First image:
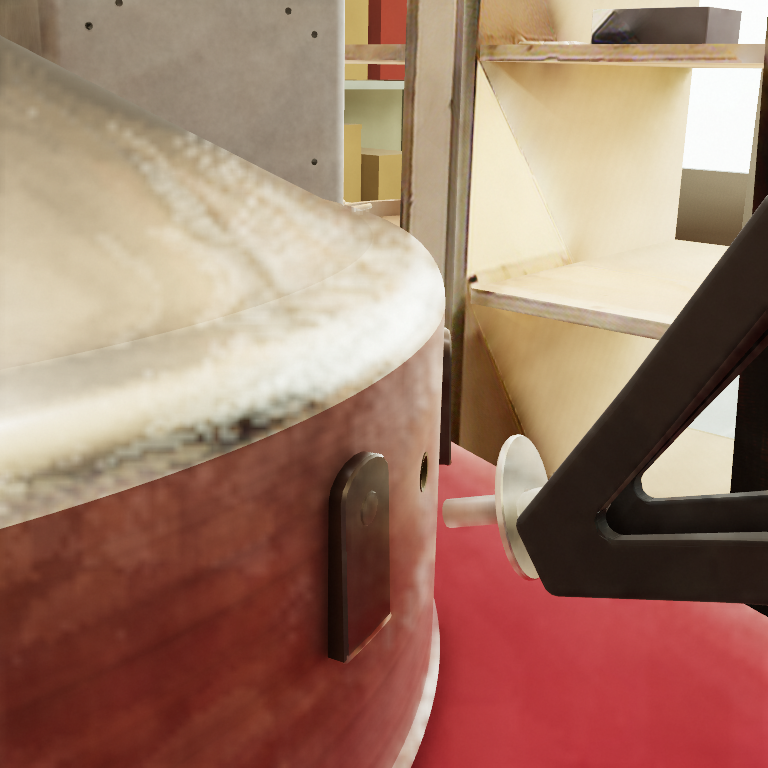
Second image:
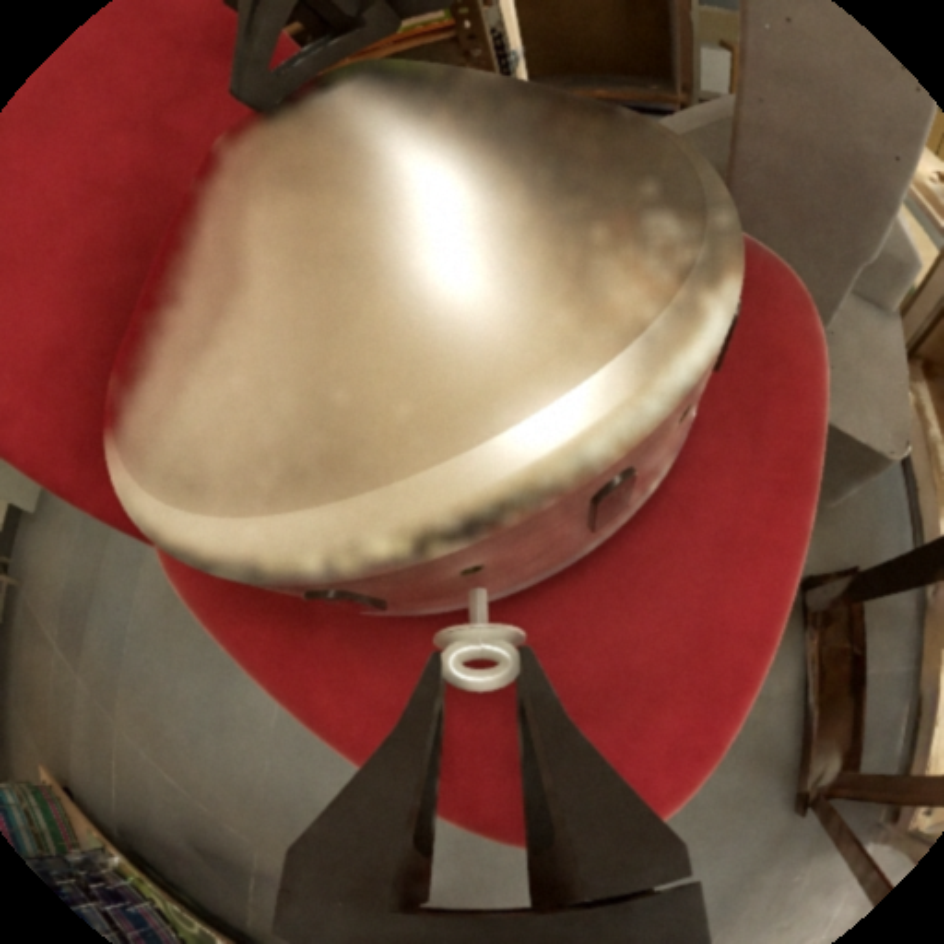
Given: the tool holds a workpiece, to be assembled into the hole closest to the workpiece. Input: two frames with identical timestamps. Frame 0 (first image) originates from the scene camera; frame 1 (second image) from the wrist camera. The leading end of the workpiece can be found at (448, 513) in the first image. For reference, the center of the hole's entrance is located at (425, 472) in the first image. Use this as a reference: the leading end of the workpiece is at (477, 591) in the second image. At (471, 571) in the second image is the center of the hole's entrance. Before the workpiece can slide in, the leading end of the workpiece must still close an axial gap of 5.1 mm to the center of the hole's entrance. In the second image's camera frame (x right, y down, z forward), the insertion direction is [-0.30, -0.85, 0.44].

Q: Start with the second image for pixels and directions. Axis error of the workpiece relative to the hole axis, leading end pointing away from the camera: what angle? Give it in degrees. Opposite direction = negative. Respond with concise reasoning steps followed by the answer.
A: If it were straight, the workpiece would be seen about 80° from end-on
It's seen about 66° from end-on
Its back end leans 80 - 66 = 14° nearer to the camera, so its leading end points further from the camera
So: 14
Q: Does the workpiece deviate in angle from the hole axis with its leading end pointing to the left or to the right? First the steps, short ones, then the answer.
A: Leading end at (477, 591)
30 mm back along its center line: (481, 686)
If it were straight, that would be at (507, 682)
The difference has a component of 25.4 px to the left
At about 3.46 px/mm, that's 25.4 / 3.46 = 7.3 mm
Its back end leans asin(7.3 / 30) = 14° that way, so its leading end points to the right
So: right
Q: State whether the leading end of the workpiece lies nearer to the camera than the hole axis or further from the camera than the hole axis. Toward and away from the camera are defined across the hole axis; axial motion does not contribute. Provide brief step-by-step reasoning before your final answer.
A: The second image: leading end at (477, 591), hole at (471, 571)
The first image: leading end at (448, 513), hole at (425, 472)
Let g be the gap along the axis, d the offset away from the second image's camera, and s the offset to the right in the second image
s ≈ -0.2 mm
In the second image it looks 6.6 mm out along the axis: 0.98 g + 0.22 d = 6.6
In the first image it looks 7.5 mm across the axis (down is positive): 0.98 d - 0.21 s = 7.5
Solving: g = 5.0 mm, d = 7.6 mm
So: further
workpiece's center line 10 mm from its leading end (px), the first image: (496, 509)
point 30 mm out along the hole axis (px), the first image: (581, 487)
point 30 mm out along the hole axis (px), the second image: (503, 667)
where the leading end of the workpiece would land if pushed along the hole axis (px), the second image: (472, 576)
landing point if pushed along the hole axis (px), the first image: (422, 510)
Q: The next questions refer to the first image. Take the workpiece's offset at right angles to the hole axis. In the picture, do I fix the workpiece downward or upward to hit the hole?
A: Fix it upward in the picture.
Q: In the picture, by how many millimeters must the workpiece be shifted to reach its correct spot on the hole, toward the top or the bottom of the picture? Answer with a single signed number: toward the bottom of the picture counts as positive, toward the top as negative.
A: -7.5 mm
